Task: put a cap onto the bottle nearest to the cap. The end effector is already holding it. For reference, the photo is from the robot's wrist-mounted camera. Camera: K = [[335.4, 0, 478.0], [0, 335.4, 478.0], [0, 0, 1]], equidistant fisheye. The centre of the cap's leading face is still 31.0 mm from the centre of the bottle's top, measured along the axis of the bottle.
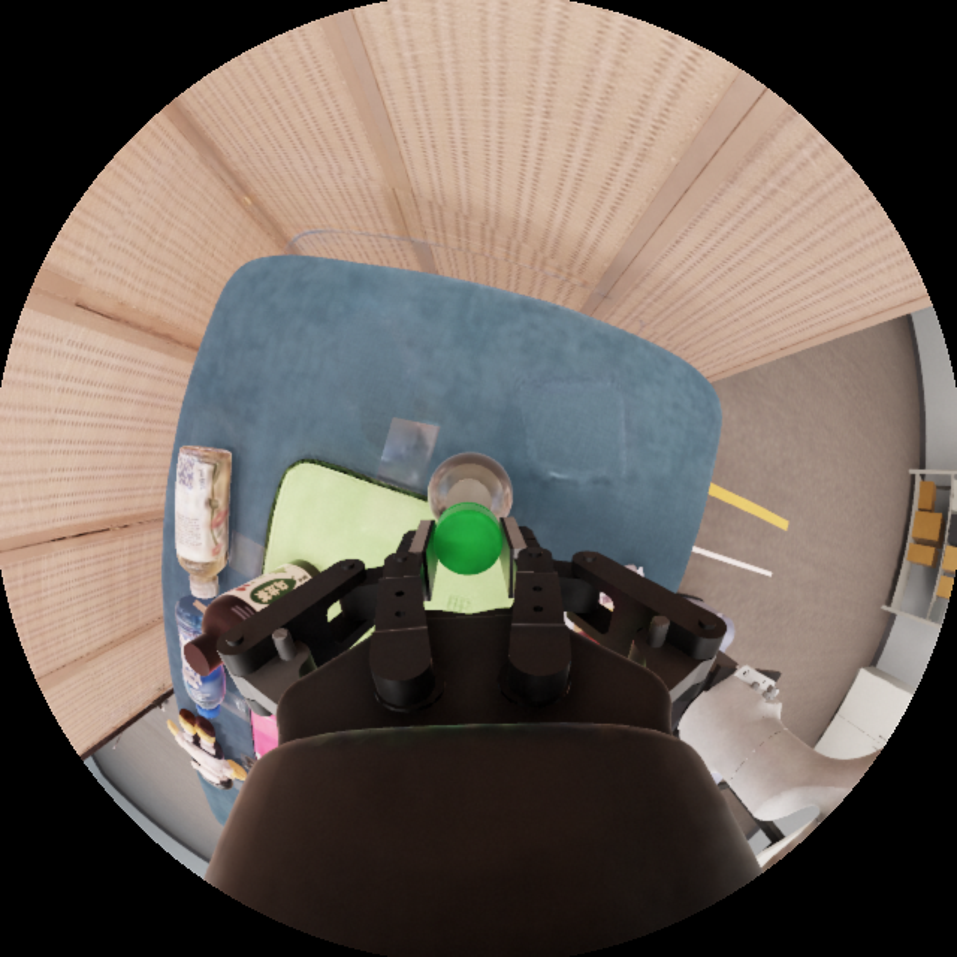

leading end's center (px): (467, 532)
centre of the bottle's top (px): (468, 502)
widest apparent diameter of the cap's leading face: 64 px
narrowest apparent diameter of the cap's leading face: 61 px
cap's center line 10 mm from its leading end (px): (467, 539)
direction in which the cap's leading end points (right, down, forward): [-0.03, -0.13, 0.99]
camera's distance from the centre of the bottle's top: 18.9 cm
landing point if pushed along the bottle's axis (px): (469, 522)
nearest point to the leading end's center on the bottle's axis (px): (467, 508)

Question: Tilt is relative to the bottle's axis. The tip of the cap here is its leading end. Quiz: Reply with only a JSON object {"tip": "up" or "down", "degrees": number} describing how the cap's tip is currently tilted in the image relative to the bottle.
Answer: {"tip": "up", "degrees": 6.2}

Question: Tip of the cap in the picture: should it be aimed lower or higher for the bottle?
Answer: lower

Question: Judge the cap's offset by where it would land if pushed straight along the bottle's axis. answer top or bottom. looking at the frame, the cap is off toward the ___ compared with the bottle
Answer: bottom
